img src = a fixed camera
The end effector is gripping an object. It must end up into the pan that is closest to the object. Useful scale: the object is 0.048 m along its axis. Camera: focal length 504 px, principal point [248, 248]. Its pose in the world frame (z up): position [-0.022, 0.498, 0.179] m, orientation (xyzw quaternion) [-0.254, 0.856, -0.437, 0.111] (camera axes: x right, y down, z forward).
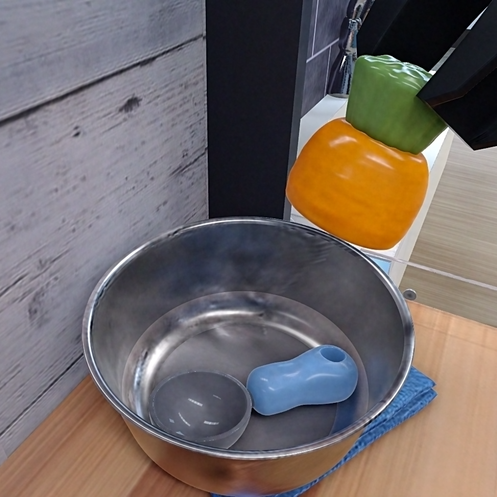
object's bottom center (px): [337, 220]
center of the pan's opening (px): [250, 307]
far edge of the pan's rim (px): [266, 223]
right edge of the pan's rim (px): [408, 325]
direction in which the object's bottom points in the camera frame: [-0.38, 0.82, 0.43]
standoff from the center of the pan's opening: 39 mm
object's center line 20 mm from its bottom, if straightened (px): [347, 161]
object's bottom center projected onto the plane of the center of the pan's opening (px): [322, 314]
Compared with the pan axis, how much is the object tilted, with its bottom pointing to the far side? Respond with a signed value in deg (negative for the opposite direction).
-12
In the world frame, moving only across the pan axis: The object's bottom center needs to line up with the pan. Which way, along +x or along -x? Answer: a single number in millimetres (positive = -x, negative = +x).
-23
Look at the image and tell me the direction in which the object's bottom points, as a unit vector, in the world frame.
[0.22, 0.31, -0.92]
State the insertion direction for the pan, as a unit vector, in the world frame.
[0.00, 0.00, -1.00]
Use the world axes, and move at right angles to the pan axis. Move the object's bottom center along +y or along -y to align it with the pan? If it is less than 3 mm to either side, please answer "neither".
+y
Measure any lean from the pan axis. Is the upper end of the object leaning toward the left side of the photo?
No
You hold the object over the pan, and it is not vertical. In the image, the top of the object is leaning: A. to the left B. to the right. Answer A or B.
B
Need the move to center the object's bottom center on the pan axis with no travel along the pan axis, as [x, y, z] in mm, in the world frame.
[22.8, 11.3, 0.0]
